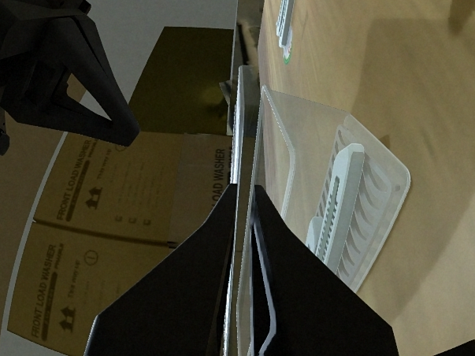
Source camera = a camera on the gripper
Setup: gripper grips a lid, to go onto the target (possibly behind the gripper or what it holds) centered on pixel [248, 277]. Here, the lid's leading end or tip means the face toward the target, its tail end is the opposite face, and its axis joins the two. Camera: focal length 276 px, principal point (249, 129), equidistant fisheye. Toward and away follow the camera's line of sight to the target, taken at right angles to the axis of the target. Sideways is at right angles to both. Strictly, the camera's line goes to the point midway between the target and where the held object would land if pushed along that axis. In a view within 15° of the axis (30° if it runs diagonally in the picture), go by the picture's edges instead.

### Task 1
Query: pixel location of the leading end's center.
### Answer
(239, 266)

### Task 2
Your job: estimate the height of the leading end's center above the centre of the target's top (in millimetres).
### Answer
8 mm

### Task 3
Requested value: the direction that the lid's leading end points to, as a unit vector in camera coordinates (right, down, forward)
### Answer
[1.00, 0.06, 0.06]

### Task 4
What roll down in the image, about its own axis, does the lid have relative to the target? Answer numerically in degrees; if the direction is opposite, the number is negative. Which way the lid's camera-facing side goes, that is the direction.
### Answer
-1.5

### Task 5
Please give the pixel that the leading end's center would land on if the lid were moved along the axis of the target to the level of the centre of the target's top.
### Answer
(249, 266)

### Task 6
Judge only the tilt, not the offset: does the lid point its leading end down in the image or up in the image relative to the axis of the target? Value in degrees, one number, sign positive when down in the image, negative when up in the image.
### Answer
0.7

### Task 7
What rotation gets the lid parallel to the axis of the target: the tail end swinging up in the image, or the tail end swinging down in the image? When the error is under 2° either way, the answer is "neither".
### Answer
neither

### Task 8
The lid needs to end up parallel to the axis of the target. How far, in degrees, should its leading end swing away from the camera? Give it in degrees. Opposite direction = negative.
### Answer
1.3

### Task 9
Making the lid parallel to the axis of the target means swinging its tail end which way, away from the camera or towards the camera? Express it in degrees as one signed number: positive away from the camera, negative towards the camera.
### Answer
-1.3

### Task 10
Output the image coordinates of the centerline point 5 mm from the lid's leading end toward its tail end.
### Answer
(233, 265)

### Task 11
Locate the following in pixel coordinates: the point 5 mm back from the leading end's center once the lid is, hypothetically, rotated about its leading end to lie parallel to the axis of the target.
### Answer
(233, 265)

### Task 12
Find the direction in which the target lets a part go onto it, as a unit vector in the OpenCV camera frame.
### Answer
[0.99, 0.06, 0.09]
